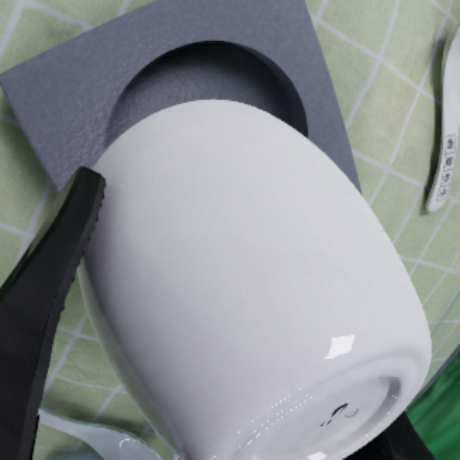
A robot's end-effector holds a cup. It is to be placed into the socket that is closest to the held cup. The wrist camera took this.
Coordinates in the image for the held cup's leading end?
(205, 223)
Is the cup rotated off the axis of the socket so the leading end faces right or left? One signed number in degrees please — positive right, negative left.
-2
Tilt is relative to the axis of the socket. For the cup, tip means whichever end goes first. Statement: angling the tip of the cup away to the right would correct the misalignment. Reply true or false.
true
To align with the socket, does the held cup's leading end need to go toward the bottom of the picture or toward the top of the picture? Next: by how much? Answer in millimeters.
Up, 14.4 mm
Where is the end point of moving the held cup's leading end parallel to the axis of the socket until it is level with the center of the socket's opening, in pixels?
(188, 189)
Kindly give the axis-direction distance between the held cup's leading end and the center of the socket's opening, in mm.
25.5 mm
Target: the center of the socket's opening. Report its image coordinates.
(213, 150)
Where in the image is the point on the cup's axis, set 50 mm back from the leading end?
(272, 334)
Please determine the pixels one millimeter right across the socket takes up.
2.7
